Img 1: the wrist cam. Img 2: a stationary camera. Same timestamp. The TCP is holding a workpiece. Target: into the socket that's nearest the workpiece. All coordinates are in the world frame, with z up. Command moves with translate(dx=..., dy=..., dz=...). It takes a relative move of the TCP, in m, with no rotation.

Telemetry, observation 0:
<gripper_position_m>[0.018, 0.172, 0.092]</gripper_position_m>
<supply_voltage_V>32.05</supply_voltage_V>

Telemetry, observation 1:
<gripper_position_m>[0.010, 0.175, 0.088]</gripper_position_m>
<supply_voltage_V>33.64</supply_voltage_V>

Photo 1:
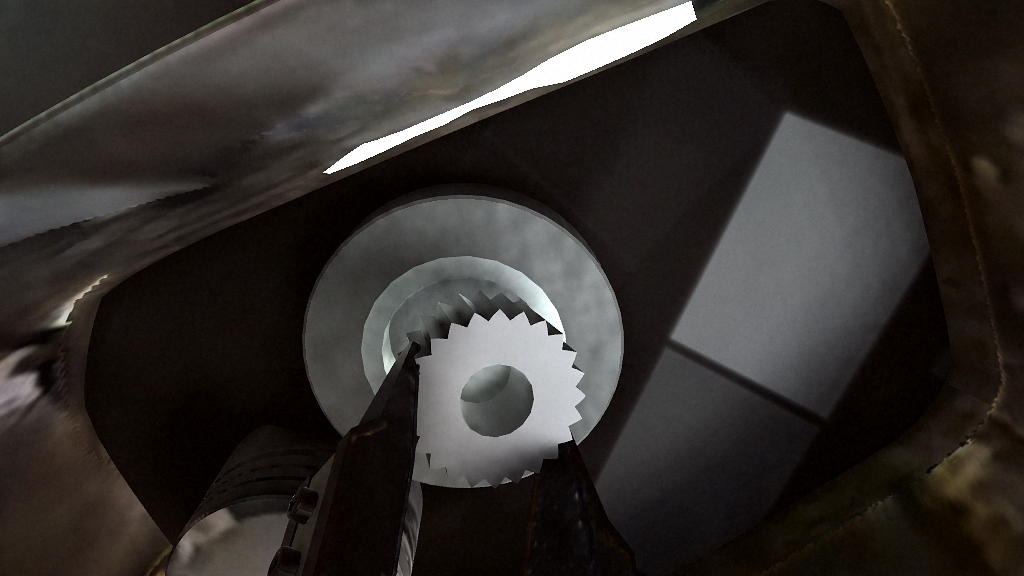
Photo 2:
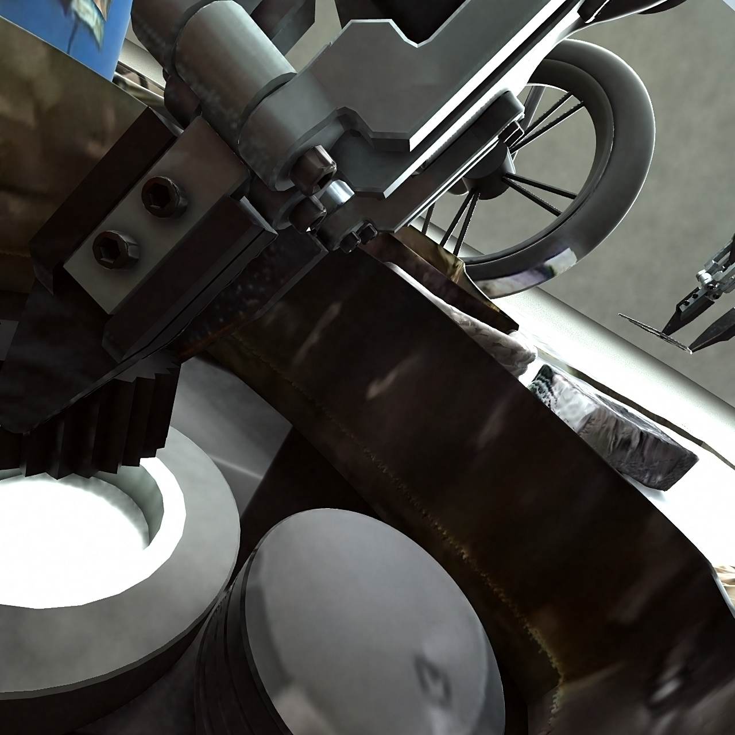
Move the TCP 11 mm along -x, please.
translate(dx=-0.011, dy=0.000, dz=0.000)
